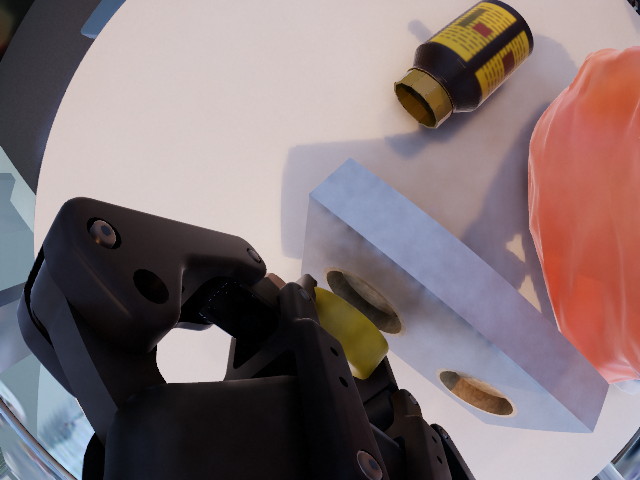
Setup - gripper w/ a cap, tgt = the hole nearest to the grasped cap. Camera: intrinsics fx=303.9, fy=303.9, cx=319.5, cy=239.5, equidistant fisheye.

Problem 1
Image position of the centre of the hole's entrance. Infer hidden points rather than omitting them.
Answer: (362, 304)

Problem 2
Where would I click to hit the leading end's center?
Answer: (349, 319)

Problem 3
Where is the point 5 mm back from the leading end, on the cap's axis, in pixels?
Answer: (342, 328)

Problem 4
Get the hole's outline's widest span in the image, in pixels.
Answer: 93 px

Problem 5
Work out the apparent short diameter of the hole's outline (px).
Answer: 30 px

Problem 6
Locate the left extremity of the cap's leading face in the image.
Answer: (311, 287)

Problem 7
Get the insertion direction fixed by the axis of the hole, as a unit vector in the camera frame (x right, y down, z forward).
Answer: [0.65, -0.66, 0.38]

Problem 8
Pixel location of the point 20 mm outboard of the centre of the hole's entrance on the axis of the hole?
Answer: (334, 337)

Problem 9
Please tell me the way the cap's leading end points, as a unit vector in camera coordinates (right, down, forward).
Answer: [0.65, -0.66, 0.37]

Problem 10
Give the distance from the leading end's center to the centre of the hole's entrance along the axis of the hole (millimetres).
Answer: 11.9 mm

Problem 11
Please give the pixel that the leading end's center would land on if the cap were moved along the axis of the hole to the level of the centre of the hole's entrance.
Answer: (366, 298)

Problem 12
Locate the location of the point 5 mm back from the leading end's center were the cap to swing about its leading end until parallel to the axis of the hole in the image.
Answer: (342, 328)

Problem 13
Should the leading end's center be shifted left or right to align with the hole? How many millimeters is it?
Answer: 0.0 mm

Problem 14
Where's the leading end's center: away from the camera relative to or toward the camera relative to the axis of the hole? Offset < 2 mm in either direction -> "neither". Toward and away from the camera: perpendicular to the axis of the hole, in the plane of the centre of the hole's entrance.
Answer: Toward

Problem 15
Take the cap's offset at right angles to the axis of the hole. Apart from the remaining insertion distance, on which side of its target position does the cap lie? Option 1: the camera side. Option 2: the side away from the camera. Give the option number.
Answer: 1
